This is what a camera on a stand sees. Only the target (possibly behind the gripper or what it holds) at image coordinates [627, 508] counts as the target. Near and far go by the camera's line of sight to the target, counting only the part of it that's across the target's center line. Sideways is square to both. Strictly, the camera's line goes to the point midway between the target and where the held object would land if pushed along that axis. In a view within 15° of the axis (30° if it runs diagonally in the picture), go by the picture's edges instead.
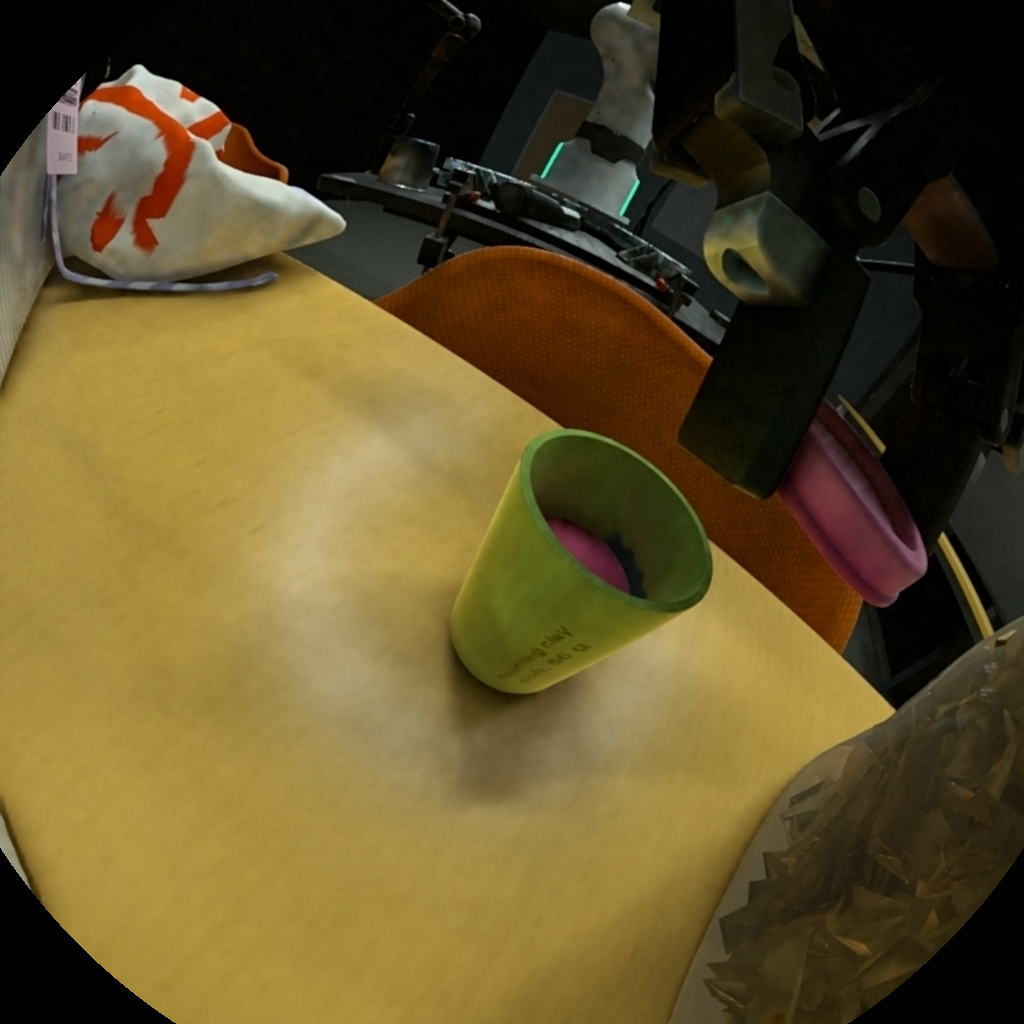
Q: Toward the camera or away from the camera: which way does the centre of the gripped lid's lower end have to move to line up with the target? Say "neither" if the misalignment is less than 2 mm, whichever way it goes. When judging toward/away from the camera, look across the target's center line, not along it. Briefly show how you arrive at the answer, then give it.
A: Bottom at (826, 490), target at (627, 508)
Gap along the axis ≈ 26.5 mm
Pushed straight on, it lands at (736, 571)
Its miss has a component of 39.4 px away from the camera
Scale that way ≈ 2.43 px/mm
Offset = 39.4 / 2.43 = 16.2 mm
Answer: toward
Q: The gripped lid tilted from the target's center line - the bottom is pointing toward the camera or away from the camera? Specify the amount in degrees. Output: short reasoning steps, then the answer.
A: If it were straight, the gripped lid would be seen about 79° from end-on
It's seen about 76° from end-on
Its top leans 79 - 76 = 3° toward the camera, so its bottom points away from the camera
Answer: away, 3°
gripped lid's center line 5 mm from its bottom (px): (844, 474)
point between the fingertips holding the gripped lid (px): (807, 534)
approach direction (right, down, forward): [-0.40, 0.63, 0.67]
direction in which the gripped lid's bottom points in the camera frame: [-0.38, 0.57, 0.73]
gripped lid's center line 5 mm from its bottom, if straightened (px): (843, 473)
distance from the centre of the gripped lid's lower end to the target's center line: 29.6 mm
